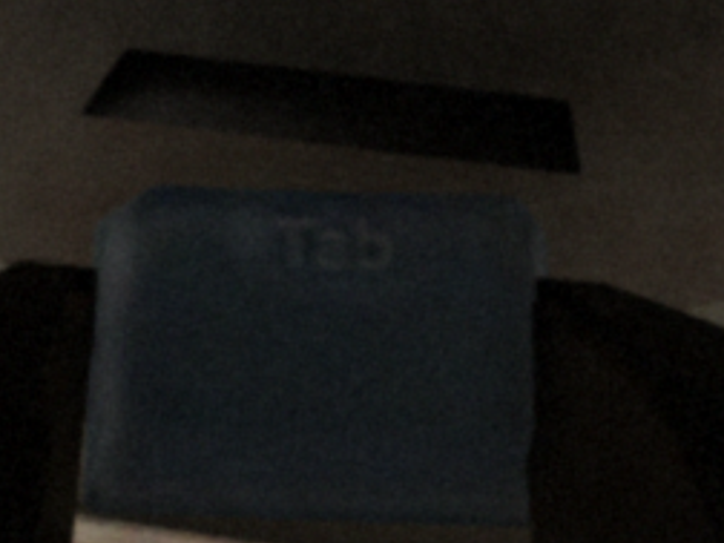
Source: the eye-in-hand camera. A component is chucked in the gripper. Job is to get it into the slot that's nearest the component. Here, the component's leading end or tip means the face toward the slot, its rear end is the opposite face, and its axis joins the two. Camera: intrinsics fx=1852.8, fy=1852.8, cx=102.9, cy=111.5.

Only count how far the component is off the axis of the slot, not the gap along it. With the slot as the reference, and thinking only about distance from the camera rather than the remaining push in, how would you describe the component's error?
Further from the camera than the target
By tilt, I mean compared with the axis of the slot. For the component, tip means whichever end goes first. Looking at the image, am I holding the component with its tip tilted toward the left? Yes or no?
Yes
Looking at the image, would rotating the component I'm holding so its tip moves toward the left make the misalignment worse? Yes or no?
Yes
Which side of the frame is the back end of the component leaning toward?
Right
